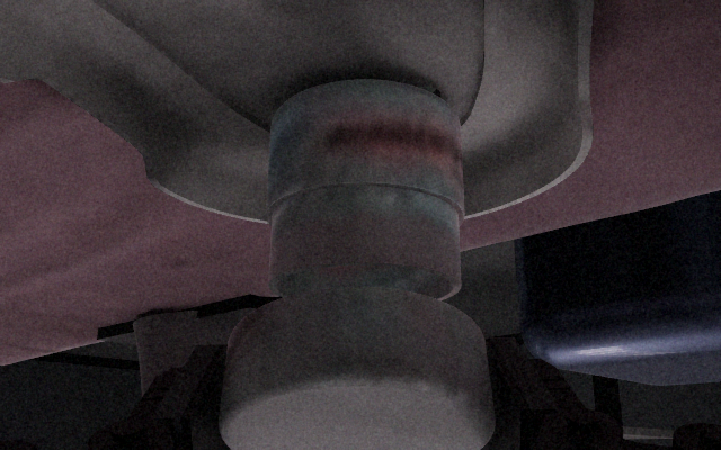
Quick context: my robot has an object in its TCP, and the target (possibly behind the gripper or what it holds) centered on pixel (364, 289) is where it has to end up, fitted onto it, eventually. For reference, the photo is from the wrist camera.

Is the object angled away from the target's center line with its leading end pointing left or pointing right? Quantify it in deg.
left, 1 degree
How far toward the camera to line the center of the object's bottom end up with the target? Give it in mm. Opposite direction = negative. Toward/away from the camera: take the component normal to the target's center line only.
-8
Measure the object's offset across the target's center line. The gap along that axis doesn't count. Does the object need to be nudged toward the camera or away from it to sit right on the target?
Away from it
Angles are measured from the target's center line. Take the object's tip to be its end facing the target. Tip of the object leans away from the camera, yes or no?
Yes
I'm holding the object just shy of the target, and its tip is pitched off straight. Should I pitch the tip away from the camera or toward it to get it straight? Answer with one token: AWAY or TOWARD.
TOWARD
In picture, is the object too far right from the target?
No
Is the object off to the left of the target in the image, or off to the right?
It's off to the left.
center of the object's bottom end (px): [356, 353]
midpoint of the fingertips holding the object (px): [357, 387]
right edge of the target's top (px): [461, 290]
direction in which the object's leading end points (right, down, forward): [-0.01, -0.80, 0.60]
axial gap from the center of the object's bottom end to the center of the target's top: 16 mm
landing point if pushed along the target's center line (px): [357, 281]
